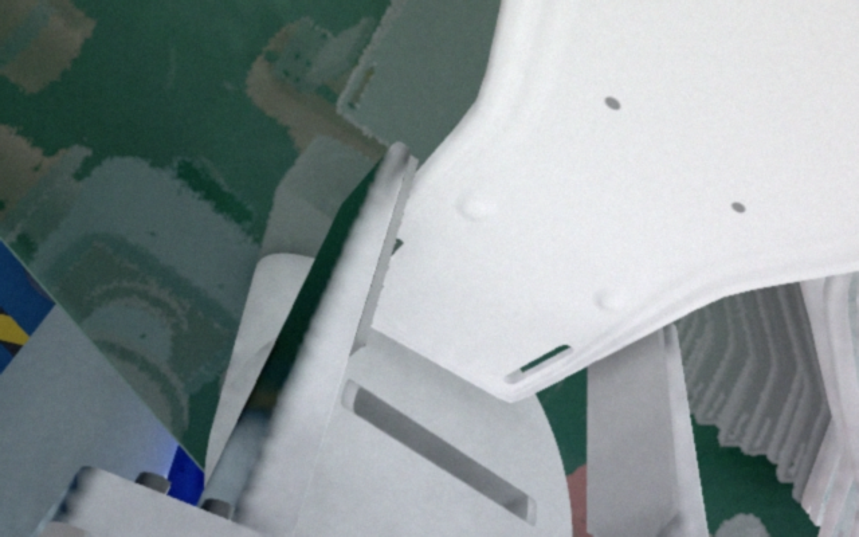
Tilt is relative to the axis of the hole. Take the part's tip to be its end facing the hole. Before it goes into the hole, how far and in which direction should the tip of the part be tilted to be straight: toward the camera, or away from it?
5° toward the camera

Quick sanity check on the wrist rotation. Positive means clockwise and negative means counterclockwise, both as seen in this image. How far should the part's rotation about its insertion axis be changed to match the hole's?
2°

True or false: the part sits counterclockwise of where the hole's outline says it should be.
True.

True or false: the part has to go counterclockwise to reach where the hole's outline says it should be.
False.

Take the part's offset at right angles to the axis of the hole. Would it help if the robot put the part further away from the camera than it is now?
Yes

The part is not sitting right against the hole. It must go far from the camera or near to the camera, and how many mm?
Far from the camera, by 7.7 mm.

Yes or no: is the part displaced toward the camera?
Yes

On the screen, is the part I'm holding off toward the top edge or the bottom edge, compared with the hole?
top

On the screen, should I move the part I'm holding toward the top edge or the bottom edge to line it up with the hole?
bottom

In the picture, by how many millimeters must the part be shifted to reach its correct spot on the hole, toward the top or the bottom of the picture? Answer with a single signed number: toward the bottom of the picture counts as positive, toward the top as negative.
+31.2 mm

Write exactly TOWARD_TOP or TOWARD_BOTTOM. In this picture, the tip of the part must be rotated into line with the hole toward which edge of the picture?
TOWARD_TOP

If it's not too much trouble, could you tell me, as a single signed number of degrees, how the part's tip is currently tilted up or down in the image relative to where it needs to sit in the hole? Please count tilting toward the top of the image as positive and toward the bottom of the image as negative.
-4°
